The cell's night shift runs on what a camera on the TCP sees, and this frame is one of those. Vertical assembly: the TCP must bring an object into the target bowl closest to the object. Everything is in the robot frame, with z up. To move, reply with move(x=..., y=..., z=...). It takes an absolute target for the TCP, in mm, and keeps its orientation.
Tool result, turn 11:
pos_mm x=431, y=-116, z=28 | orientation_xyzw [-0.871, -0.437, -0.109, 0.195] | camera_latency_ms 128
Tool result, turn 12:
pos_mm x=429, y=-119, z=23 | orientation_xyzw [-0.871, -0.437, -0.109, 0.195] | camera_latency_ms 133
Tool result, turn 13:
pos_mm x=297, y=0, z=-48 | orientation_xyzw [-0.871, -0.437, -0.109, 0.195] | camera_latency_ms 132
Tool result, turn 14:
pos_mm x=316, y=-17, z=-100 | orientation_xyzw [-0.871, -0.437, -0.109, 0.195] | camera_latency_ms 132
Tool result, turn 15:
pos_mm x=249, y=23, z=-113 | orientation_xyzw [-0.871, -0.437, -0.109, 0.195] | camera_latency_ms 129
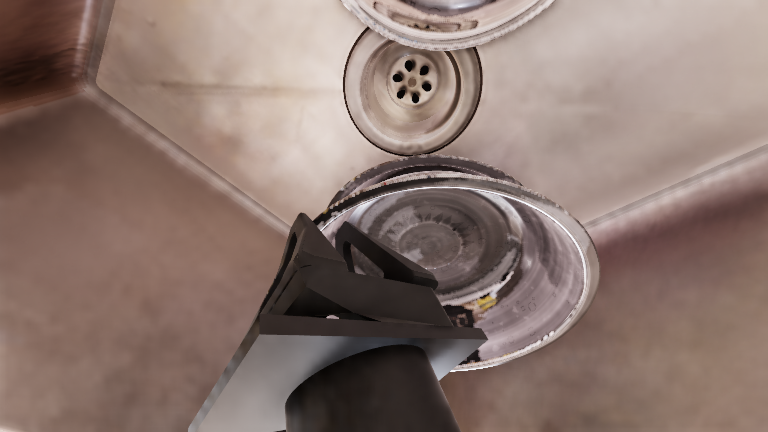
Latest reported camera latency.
129 ms
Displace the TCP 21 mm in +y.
move(x=249, y=44, z=-113)
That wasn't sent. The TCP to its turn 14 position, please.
move(x=316, y=-17, z=-100)
